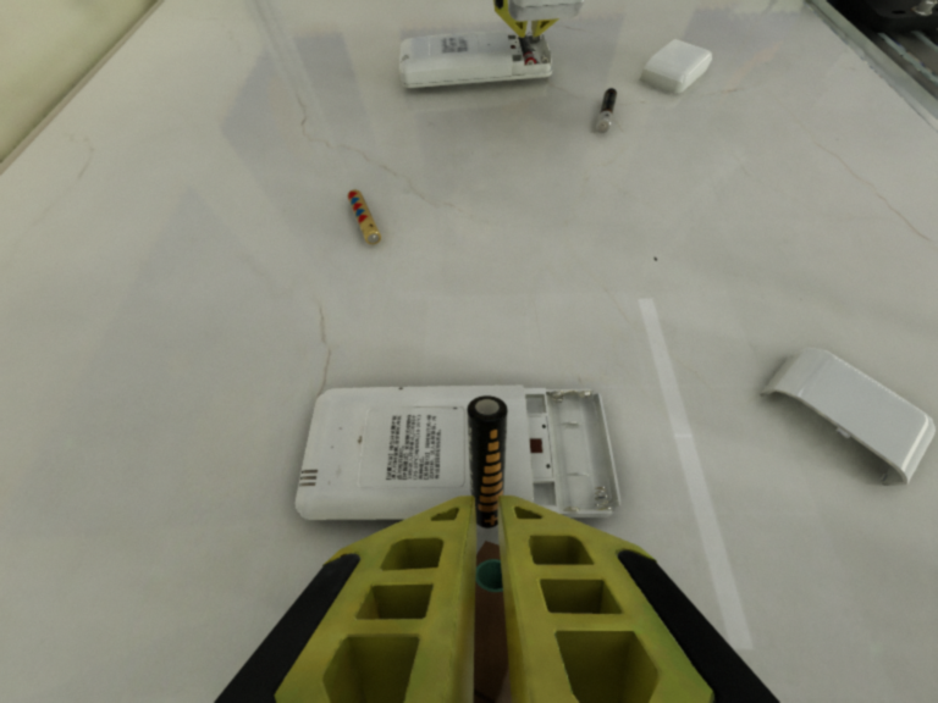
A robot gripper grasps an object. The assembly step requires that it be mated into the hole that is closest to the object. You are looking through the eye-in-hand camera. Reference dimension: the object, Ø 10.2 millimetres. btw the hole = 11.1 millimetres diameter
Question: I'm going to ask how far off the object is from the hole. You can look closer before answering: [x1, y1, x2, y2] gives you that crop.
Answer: [340, 360, 590, 610]
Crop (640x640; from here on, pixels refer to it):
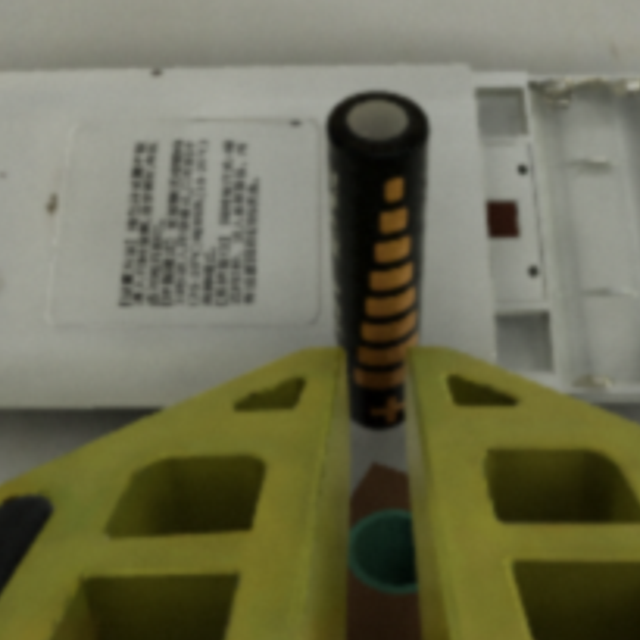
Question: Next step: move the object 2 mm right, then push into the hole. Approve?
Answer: No. Swing the object's rear end 23.5° farther from the camera, pivoting on its leading end. Then make that move, and slide it straight in.
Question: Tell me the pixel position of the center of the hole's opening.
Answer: (396, 549)
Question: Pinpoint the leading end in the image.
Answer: (377, 398)
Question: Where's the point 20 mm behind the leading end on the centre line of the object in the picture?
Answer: (377, 289)
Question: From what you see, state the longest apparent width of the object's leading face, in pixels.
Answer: 80
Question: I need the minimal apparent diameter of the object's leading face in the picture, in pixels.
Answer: 75
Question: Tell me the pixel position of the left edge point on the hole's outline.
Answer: (353, 548)
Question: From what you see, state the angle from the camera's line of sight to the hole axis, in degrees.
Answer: 48.7
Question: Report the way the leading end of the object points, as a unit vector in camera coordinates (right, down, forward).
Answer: [0.03, 0.87, 0.50]
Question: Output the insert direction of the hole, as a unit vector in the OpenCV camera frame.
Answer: [0.02, 0.99, 0.11]
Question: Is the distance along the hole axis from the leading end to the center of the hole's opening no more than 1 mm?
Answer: no
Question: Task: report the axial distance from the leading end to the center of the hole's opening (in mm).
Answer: 21
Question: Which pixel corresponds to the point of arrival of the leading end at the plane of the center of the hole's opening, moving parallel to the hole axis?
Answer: (380, 549)
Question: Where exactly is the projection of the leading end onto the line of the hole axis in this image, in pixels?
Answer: (394, 398)
